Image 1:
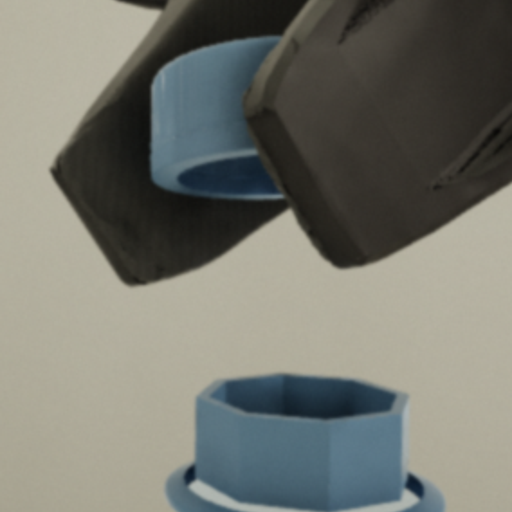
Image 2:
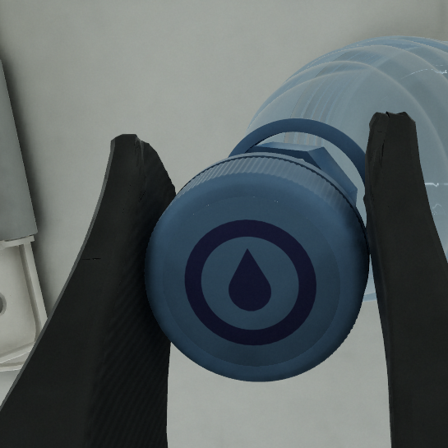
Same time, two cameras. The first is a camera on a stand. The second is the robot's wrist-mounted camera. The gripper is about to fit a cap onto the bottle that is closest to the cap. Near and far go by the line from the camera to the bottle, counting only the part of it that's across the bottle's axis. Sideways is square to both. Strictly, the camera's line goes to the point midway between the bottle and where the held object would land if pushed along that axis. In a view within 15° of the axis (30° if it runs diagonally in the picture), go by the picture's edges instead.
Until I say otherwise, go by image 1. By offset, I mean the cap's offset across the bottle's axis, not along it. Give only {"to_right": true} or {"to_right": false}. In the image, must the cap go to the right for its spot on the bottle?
{"to_right": true}

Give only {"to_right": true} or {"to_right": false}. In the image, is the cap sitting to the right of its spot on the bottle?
{"to_right": false}

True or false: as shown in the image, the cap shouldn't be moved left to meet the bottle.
True

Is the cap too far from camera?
Yes

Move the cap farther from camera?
No

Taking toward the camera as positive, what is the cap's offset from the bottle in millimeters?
-7 mm

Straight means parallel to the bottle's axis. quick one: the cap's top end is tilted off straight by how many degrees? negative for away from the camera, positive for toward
-14°

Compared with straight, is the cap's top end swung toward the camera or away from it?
The top end is swung away from the camera.

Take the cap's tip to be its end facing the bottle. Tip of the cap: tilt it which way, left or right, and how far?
3° to the left

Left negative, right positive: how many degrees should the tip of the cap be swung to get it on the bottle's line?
-3°

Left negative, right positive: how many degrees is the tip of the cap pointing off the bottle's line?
3°
